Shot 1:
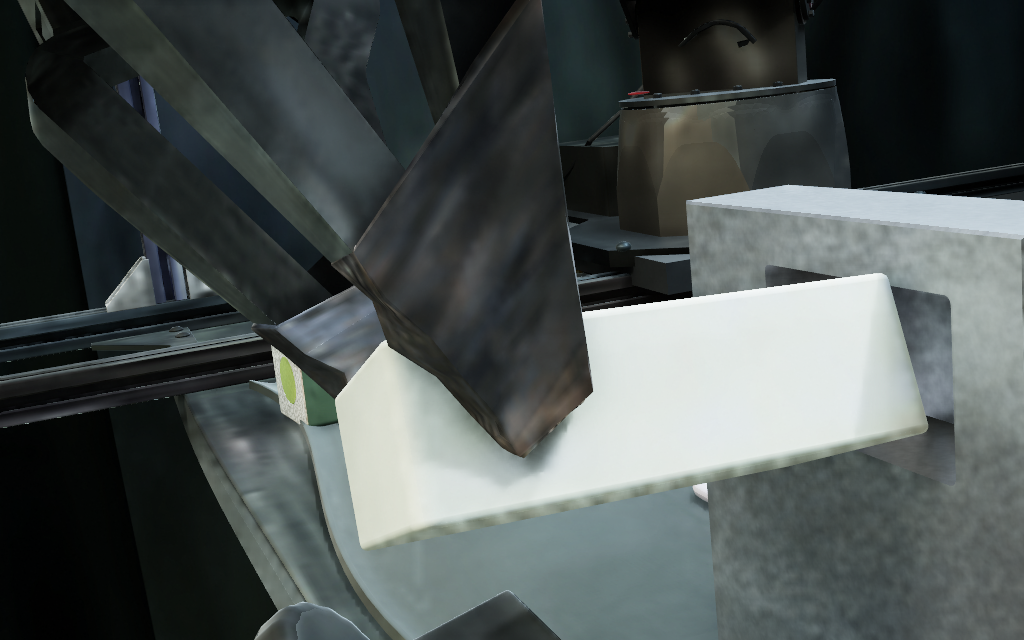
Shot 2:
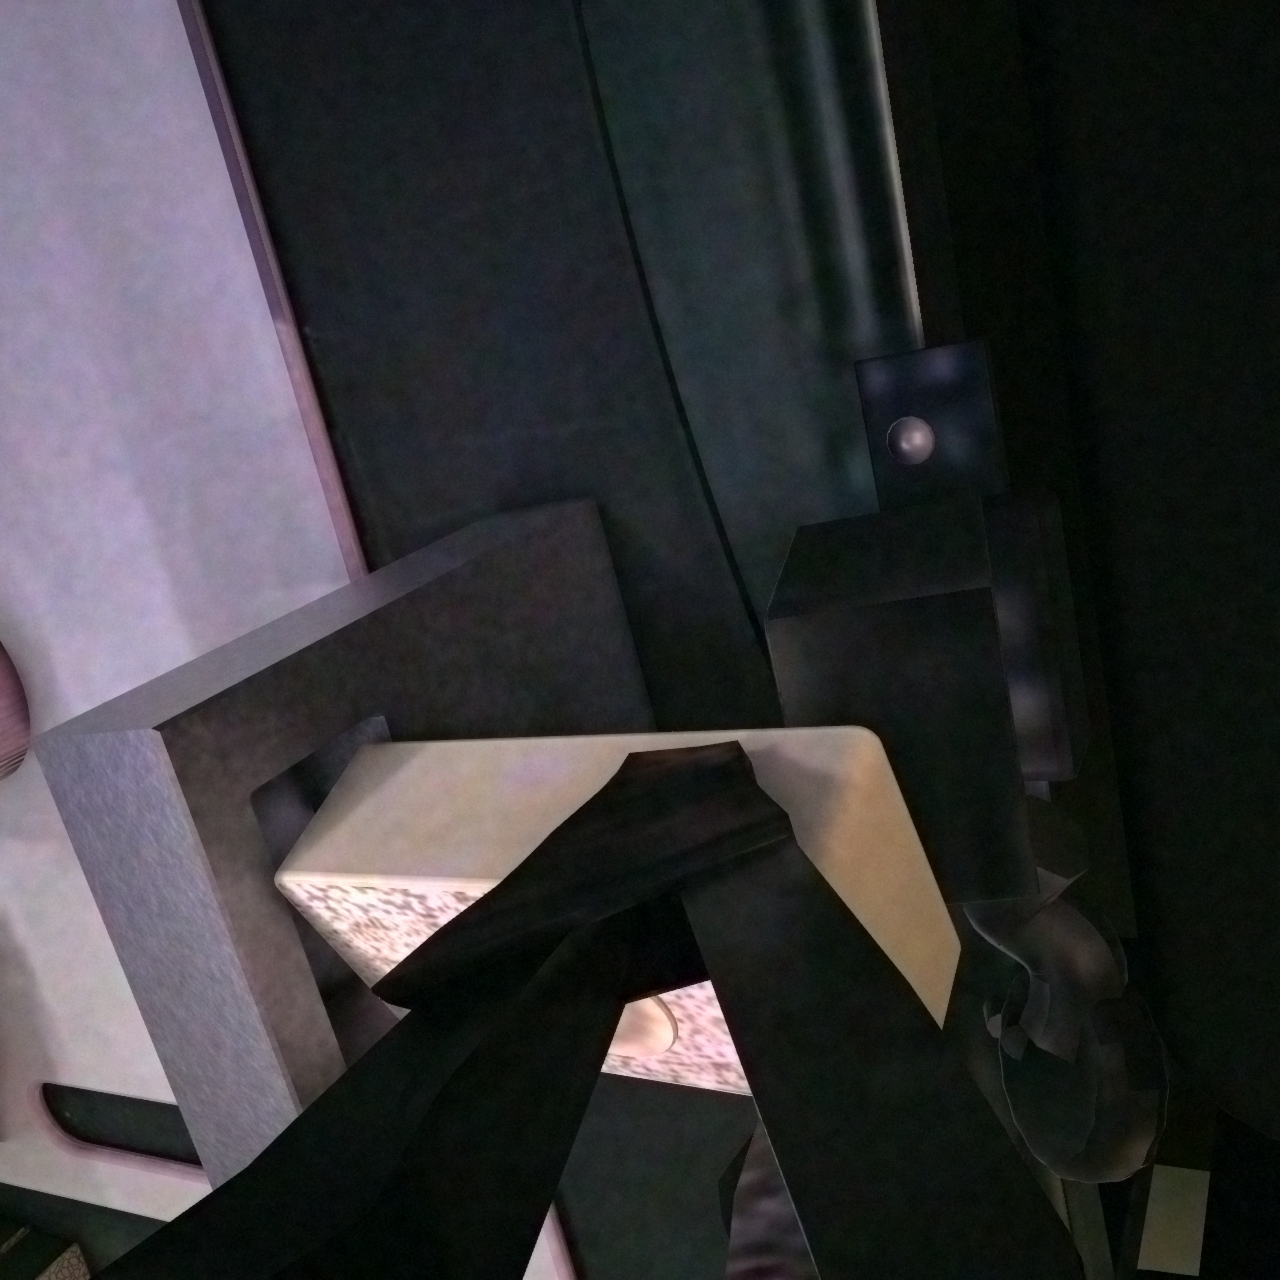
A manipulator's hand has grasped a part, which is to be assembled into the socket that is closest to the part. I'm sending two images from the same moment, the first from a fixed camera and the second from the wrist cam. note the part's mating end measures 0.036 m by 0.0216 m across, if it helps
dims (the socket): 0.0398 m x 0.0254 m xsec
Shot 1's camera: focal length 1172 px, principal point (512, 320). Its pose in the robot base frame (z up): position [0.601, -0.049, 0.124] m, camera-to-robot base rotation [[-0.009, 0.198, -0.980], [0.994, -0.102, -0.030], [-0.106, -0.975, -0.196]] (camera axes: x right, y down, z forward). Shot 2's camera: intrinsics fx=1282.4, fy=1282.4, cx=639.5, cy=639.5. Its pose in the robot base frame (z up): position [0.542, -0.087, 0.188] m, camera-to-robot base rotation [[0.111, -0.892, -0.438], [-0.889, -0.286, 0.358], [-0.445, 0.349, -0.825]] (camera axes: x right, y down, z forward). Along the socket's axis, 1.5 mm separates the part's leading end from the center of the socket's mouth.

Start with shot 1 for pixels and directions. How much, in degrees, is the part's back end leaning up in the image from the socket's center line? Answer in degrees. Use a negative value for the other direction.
3
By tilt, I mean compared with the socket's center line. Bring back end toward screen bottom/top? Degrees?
Toward screen bottom, 3°
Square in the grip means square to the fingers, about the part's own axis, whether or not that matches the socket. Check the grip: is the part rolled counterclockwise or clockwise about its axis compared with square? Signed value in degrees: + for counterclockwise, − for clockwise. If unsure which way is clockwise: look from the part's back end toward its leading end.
8
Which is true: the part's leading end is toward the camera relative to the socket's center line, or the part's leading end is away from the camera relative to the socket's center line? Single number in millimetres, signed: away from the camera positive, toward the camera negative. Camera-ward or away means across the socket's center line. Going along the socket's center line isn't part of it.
2.0
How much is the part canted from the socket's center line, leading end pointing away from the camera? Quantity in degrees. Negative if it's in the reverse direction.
1
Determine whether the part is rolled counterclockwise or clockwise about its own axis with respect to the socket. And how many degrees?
23° counterclockwise
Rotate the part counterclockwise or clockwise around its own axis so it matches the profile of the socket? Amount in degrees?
23° clockwise
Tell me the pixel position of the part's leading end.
(836, 376)
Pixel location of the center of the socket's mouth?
(851, 365)
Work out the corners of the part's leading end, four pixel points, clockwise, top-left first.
(755, 332), (892, 270), (936, 430), (788, 466)
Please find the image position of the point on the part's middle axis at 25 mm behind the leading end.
(686, 401)
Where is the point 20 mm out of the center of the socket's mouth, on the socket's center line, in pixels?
(733, 392)
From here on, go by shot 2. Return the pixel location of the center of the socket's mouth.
(367, 890)
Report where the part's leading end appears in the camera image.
(388, 895)
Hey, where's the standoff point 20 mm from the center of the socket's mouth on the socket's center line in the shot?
(493, 891)
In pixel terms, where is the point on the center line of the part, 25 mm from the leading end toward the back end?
(542, 902)
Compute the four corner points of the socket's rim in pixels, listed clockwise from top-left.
(247, 794), (381, 708), (467, 970), (353, 1085)
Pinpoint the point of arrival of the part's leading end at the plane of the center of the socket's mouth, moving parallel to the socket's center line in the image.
(379, 895)
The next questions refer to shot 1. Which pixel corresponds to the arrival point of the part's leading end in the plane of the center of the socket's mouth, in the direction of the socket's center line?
(844, 374)
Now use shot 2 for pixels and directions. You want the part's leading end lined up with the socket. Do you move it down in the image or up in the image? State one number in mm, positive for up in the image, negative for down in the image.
0.5
